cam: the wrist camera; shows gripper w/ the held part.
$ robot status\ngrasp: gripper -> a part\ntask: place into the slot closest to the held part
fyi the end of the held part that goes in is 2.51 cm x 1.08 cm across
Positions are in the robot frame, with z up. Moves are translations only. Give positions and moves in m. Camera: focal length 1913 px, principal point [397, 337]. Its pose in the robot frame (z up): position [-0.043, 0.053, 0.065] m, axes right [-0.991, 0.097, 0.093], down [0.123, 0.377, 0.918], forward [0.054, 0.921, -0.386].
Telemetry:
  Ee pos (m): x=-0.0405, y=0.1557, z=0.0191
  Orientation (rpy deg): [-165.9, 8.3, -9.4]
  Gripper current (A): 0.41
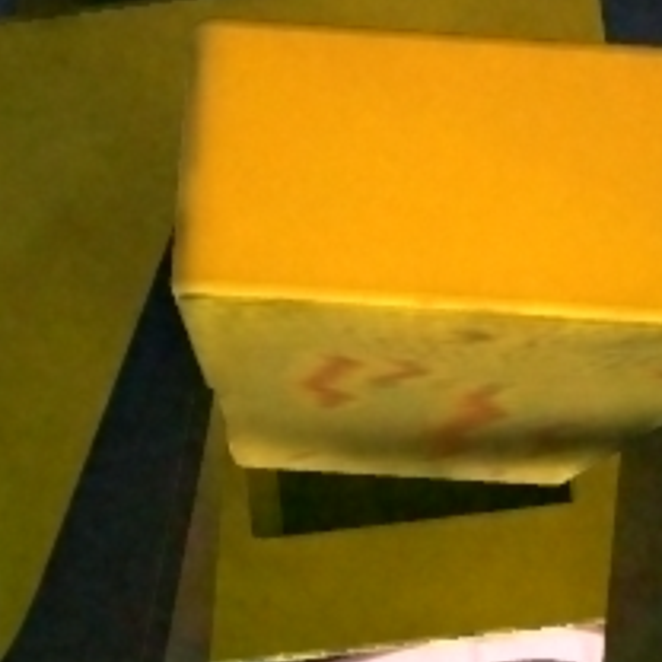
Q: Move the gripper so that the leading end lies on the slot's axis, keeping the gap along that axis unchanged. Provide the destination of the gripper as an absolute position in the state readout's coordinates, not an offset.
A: x=-0.0398, y=0.1561, z=0.0207
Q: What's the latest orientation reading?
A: [-165.9, 8.3, -9.4]
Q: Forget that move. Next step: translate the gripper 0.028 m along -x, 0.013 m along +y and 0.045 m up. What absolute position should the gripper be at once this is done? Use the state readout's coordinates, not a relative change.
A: x=-0.0685, y=0.1687, z=0.0641
